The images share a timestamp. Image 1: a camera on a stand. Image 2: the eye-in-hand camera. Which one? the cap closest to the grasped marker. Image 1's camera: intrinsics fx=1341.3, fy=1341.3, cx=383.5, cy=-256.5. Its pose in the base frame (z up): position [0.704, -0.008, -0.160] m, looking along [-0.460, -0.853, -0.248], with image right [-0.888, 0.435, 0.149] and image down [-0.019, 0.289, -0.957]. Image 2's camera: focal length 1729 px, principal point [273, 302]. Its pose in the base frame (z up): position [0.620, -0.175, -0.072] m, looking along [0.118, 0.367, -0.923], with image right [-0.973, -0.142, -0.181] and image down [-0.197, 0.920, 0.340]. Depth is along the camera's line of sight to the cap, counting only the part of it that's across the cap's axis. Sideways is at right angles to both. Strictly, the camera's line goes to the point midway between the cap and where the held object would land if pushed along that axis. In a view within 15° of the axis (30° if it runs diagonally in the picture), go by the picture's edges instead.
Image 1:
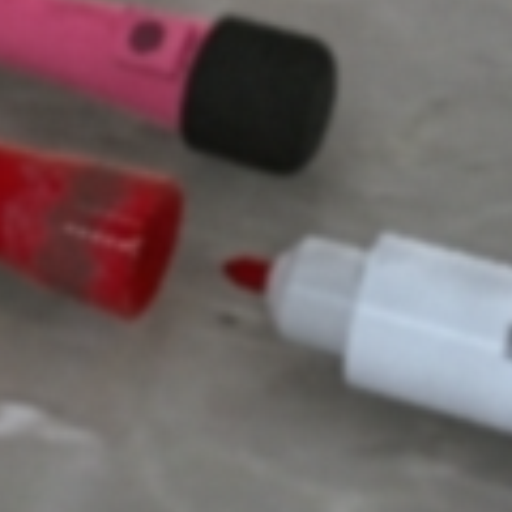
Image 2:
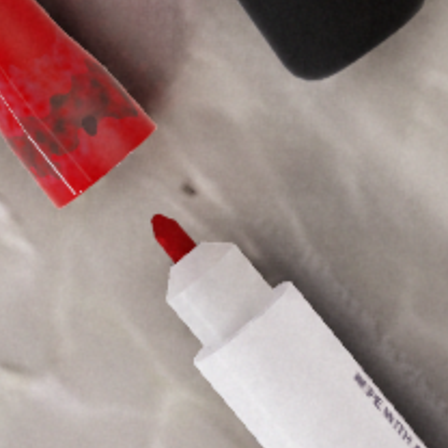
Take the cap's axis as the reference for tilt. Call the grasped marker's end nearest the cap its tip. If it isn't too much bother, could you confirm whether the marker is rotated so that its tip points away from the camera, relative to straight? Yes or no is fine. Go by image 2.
Yes
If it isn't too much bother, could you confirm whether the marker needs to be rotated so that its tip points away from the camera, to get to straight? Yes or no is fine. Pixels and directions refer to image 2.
No
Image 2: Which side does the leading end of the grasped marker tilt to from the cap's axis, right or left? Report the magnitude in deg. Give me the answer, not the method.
0°
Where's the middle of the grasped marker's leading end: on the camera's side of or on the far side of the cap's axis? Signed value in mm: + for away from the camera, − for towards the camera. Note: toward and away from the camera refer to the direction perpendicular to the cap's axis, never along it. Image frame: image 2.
-0.4
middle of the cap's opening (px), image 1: [155, 251]
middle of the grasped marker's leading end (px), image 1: [221, 265]
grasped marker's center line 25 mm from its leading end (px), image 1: [466, 335]
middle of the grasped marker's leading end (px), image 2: [153, 215]
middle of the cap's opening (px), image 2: [108, 169]
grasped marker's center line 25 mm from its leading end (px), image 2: [298, 390]
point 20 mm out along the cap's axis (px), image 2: [226, 310]
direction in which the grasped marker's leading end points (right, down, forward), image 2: [-0.63, -0.76, -0.13]
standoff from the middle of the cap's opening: 6.8 mm
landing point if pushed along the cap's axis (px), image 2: [112, 165]
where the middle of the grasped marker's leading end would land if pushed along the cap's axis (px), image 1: [158, 245]
